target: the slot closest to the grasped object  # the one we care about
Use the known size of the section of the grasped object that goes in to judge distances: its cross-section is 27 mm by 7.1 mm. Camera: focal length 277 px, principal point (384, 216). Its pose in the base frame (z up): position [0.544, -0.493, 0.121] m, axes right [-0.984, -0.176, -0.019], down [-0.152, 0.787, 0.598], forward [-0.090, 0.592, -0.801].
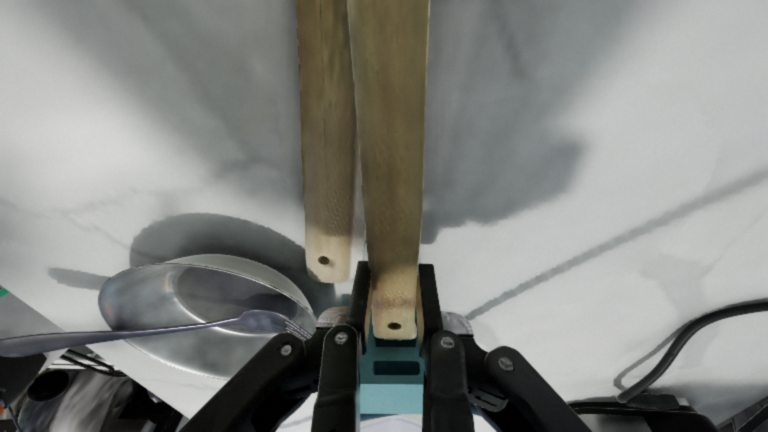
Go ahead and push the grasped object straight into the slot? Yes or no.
No. Swing the grasped object's rear end 3.9° away from the camera, pivoting on its leading end. Shift the grasped object 1.7 mm towards the camera. Then slide it straight in.
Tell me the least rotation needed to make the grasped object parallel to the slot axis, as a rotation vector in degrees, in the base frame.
[4, 1, 0]
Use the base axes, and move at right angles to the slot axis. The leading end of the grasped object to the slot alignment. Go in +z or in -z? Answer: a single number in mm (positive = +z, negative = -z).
1.7
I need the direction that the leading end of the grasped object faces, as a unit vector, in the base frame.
[-0.20, 0.98, -0.07]
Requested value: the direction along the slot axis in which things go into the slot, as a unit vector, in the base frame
[-0.20, 0.98, 0.00]
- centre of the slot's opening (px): (395, 340)
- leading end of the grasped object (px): (395, 335)
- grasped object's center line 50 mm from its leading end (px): (395, 290)
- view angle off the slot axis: 29.0°
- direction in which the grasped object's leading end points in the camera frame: [0.03, 0.76, 0.65]
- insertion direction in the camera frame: [0.02, 0.80, 0.60]
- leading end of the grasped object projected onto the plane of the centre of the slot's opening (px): (395, 338)
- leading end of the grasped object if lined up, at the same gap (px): (395, 338)
